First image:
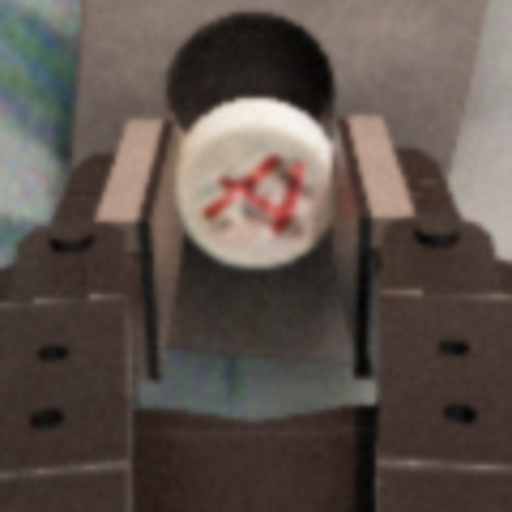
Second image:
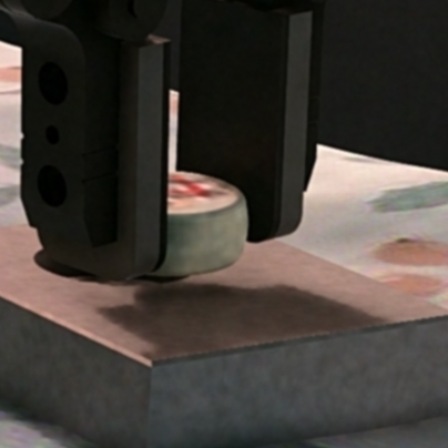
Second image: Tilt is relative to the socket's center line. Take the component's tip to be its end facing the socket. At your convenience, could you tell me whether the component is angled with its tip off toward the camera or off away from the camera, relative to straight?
Away
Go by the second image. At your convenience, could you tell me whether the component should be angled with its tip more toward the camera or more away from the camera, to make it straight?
Toward
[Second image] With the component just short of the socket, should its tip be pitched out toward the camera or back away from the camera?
Out toward the camera
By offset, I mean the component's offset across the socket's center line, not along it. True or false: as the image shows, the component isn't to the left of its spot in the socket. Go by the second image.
True
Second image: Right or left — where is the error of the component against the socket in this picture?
Right
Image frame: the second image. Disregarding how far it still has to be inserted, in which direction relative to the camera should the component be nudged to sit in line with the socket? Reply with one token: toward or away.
away
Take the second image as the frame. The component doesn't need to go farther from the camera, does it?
Yes, it does.
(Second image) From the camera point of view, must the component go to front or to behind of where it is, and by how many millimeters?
To behind, 7.2 mm
